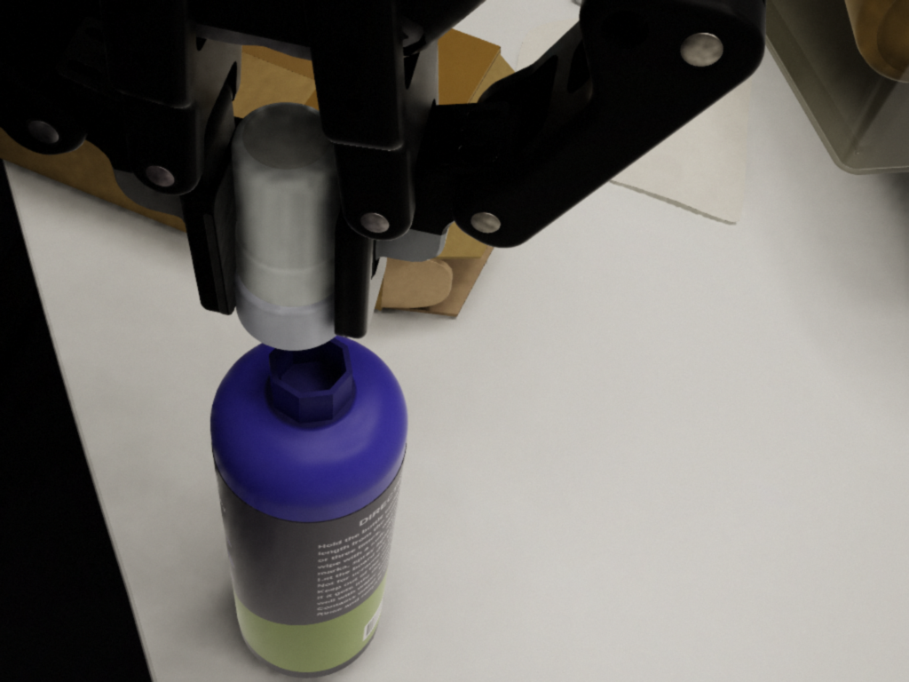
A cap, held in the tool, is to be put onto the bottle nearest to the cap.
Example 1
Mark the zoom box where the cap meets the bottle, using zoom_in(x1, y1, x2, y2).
zoom_in(100, 30, 520, 450)
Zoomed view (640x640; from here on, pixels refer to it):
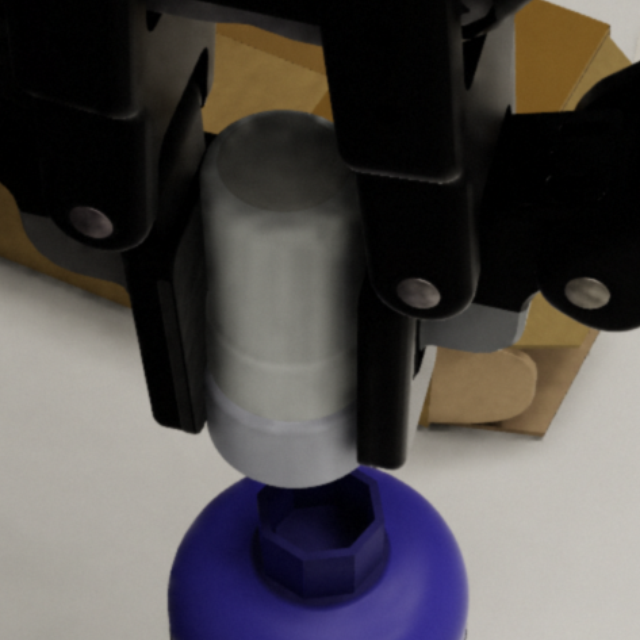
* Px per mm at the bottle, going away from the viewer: 5.4
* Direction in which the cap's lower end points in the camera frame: [-0.11, 0.53, 0.84]
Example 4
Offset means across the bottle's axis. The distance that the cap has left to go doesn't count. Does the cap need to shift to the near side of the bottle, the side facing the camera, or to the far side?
near
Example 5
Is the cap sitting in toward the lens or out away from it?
out
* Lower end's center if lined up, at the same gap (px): [321, 423]
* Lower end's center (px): [296, 415]
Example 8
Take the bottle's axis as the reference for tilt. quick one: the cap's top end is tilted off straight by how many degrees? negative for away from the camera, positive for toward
+5°
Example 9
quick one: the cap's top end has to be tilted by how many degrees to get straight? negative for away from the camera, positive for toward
-5°
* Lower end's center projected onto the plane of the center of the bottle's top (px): [298, 499]
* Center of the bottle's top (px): [320, 506]
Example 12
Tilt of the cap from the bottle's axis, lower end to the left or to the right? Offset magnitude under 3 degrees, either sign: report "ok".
ok
